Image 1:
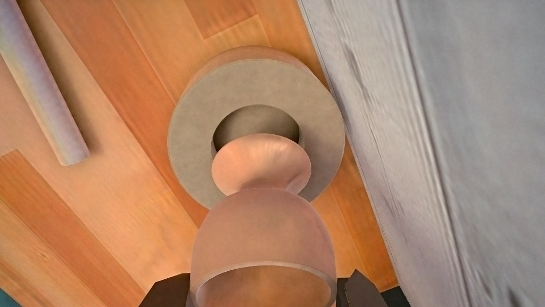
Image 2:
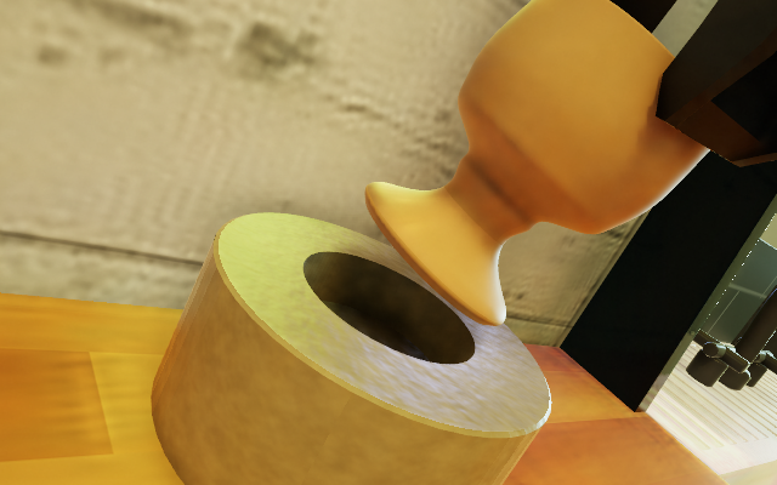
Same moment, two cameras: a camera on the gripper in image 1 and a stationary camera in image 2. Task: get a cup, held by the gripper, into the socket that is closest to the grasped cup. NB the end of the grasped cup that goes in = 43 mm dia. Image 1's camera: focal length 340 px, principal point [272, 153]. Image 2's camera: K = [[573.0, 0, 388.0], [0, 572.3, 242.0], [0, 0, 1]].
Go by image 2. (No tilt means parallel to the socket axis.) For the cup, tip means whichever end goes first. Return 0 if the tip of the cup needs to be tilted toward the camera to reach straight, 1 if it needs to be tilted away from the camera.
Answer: 1

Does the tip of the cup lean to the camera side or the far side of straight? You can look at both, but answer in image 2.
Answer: It leans to the camera side, by 4°.

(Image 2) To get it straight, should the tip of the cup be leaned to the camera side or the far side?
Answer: Lean it 4° to the far side.

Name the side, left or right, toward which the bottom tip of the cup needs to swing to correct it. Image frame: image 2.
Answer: right

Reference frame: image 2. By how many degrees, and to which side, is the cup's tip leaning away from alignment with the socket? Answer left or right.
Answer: 16 degrees, left

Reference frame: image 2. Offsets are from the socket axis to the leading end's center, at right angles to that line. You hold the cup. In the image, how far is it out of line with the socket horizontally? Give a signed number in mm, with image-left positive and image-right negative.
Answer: -2.7 mm

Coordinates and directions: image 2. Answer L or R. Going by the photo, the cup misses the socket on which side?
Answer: R

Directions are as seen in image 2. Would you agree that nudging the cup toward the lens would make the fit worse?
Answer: No

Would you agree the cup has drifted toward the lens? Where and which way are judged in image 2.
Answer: No

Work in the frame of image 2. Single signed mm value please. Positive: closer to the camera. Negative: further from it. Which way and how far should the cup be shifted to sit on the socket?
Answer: 1.9
